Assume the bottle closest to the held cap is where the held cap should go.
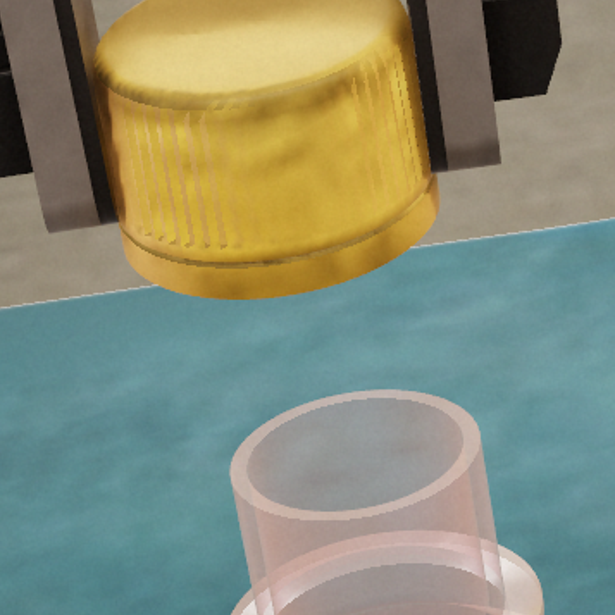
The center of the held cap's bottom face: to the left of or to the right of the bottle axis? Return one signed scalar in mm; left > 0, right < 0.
3.3

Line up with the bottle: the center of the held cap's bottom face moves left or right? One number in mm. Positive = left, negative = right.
-3.3

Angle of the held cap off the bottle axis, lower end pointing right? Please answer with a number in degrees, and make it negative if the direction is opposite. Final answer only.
0.4

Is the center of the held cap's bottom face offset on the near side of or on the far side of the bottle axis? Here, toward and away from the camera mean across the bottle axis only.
Near side

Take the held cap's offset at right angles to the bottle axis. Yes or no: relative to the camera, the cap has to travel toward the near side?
No
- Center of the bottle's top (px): [354, 452]
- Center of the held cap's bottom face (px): [281, 218]
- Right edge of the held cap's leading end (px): [439, 191]
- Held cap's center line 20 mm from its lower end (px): [248, 30]
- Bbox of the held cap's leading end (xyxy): [123, 142, 440, 299]
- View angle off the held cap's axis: 62.3 deg
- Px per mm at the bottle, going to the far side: 5.0
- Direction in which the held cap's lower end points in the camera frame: [0.14, 0.85, 0.51]
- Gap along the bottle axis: 29.2 mm
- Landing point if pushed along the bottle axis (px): [325, 481]
